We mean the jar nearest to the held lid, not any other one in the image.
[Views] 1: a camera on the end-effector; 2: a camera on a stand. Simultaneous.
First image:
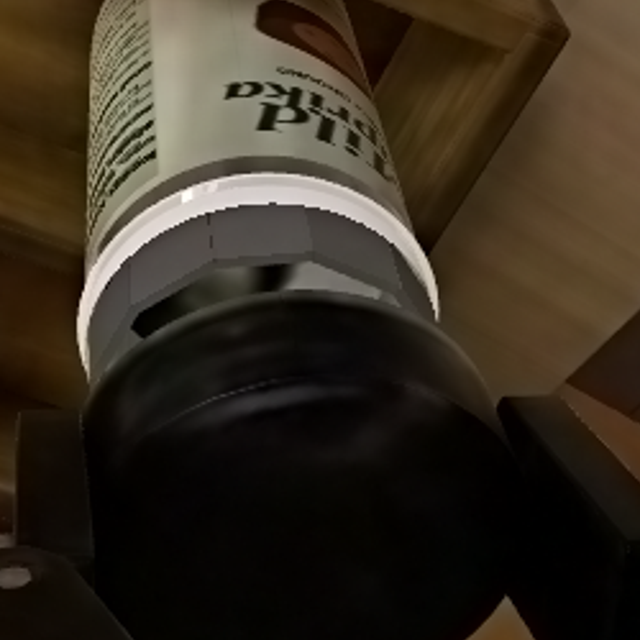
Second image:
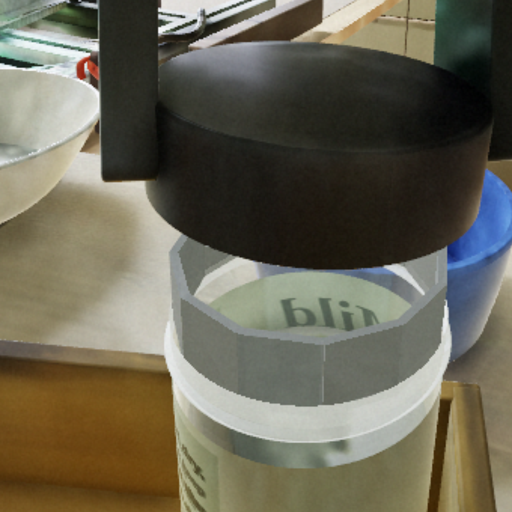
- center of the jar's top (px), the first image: (266, 402)
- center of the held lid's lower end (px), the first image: (279, 466)
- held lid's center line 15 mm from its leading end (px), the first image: (300, 554)
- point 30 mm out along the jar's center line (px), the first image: (291, 572)
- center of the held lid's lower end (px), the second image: (316, 177)
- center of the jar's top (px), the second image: (312, 246)
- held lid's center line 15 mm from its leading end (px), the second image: (323, 87)
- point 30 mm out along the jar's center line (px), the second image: (317, 74)
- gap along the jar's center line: 13 mm
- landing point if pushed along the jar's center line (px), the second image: (314, 245)
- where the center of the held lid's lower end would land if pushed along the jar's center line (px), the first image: (269, 401)

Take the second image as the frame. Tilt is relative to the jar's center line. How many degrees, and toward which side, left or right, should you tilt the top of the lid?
3.0 degrees, left

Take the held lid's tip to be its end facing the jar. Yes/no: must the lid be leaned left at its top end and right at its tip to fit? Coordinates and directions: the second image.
yes

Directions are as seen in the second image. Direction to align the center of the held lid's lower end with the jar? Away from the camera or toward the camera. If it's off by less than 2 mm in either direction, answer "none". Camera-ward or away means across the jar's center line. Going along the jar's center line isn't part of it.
none

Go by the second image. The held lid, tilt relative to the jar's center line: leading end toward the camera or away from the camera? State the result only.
toward

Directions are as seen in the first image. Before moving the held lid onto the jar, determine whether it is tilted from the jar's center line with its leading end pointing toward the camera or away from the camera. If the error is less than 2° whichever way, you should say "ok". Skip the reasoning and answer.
ok
